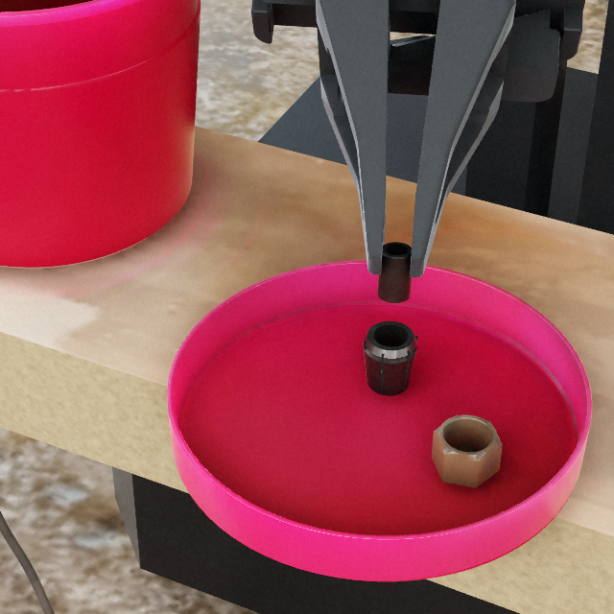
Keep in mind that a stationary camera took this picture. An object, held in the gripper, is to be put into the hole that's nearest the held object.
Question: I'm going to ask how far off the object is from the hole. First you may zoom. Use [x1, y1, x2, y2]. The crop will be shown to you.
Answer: [330, 220, 470, 360]
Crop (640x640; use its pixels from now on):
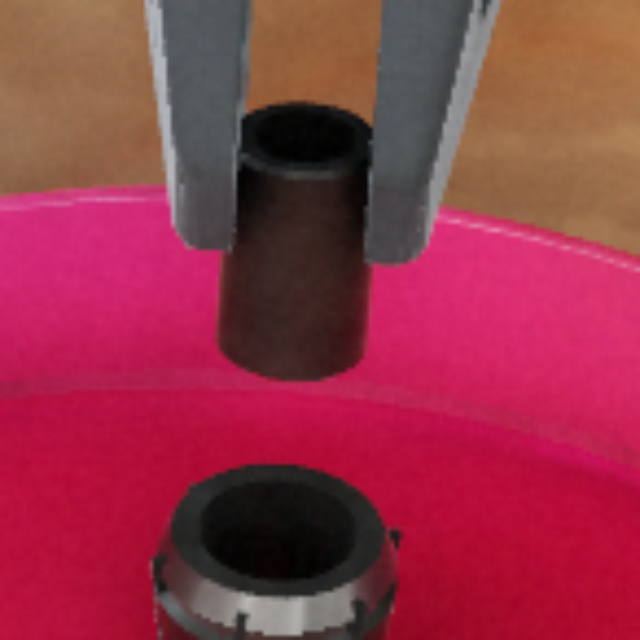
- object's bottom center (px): [291, 346]
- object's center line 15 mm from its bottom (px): [305, 136]
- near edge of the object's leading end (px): [289, 385]
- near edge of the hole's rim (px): [274, 581]
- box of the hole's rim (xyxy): [197, 480, 358, 580]
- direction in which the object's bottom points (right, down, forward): [-0.03, 0.85, 0.52]
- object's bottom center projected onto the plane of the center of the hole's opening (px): [281, 513]
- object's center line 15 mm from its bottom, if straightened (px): [301, 152]

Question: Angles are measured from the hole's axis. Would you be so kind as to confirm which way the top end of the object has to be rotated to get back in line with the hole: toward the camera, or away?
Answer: Toward

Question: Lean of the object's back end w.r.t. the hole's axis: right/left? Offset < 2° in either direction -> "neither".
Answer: neither

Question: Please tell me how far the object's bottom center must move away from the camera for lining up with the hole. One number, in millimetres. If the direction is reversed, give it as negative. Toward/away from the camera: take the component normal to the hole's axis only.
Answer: -1.7

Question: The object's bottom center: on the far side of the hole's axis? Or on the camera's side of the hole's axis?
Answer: far side
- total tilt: 7°
